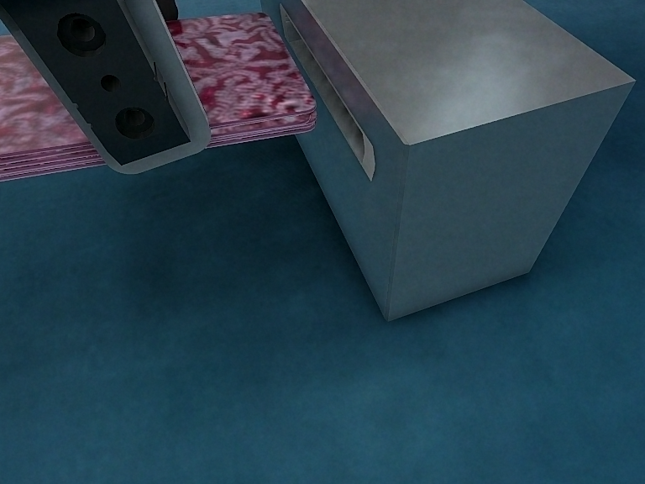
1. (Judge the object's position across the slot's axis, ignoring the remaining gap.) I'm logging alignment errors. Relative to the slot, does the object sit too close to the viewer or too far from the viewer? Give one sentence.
It sits too far from the viewer.

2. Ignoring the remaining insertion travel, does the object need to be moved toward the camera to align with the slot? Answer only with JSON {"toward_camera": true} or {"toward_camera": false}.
{"toward_camera": true}

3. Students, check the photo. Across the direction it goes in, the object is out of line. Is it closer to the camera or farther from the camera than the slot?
Farther

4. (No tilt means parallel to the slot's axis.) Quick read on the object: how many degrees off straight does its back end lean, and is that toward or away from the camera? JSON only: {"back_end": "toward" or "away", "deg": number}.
{"back_end": "toward", "deg": 2}

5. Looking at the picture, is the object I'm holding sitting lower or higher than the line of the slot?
higher

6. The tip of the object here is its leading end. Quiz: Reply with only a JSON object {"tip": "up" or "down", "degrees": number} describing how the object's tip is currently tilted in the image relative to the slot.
{"tip": "down", "degrees": 6}
